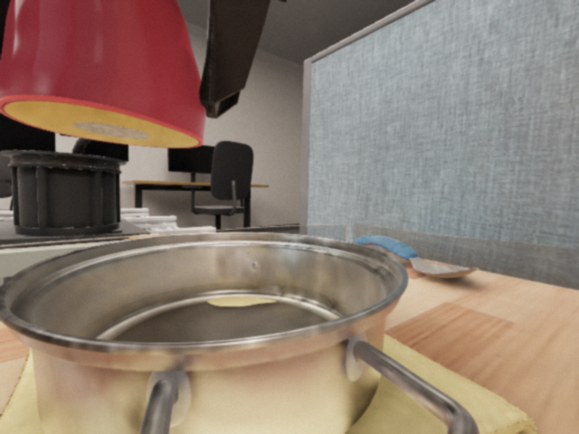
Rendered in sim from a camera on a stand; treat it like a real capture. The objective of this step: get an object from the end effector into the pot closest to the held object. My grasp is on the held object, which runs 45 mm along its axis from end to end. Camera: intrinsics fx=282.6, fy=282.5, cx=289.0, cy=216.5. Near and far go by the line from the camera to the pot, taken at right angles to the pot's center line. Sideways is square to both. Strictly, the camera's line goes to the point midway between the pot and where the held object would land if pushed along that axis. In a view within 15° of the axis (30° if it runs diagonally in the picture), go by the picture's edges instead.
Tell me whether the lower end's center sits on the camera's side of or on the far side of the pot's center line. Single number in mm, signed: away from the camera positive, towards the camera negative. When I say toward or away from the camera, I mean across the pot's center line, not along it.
-5

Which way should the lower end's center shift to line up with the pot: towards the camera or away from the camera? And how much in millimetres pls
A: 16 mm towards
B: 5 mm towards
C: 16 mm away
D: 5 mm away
D

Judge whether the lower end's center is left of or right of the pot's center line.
left

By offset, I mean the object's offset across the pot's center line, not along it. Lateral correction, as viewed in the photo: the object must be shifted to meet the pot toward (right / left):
Right

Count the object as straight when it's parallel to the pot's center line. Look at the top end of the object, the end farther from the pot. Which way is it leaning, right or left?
Right

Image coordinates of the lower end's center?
(112, 130)

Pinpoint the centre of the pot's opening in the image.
(232, 256)

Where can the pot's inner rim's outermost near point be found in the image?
(292, 332)

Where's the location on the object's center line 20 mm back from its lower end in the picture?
(115, 45)

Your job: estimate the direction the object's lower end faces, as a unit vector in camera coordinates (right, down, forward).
[-0.07, 1.00, 0.06]

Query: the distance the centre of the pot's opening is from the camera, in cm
8.9 cm

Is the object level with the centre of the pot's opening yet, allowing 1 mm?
no

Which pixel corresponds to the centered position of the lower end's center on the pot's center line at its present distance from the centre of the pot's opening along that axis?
(233, 143)
